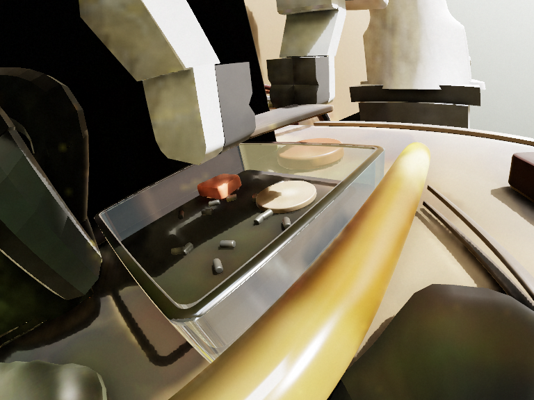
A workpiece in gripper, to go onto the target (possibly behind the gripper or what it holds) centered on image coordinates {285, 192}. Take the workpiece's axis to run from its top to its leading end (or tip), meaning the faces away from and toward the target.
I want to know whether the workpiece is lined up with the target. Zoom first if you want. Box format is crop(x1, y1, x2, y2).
crop(180, 60, 370, 250)
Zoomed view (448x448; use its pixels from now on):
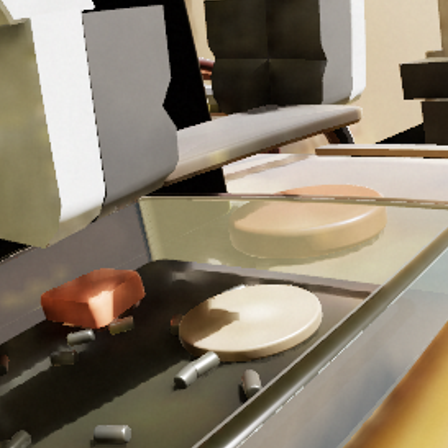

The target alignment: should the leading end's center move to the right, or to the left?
left

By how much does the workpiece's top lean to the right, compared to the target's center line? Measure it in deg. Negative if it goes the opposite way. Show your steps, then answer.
Leading end at (231, 145)
10 mm back along its center line: (217, 60)
If it were straight, that would be at (213, 60)
The difference has a component of 3.6 px to the right
At about 9.07 px/mm, that's 3.6 / 9.07 = 0.4 mm
Its top leans asin(0.4 / 10) = 2° that way, so its leading end points to the left
Final answer: +2

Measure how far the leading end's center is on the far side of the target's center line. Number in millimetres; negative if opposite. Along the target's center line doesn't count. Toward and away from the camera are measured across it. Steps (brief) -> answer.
Leading end at (231, 145), target at (248, 313)
Gap along the axis ≈ 24.1 mm
Pushed straight on, it lands at (267, 331)
Its miss has a component of 21.1 px nearer to the camera
Scale that way ≈ 3.26 px/mm
Offset = 21.1 / 3.26 = 6.5 mm
Final answer: -6.5

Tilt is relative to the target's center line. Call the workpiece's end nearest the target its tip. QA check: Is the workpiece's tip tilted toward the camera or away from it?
The tip is tilted 2° away from the camera.

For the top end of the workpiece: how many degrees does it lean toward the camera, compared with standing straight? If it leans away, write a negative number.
+2°

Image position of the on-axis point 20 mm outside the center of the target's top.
(219, 172)

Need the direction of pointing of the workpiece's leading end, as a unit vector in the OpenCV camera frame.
[0.17, 0.87, 0.47]
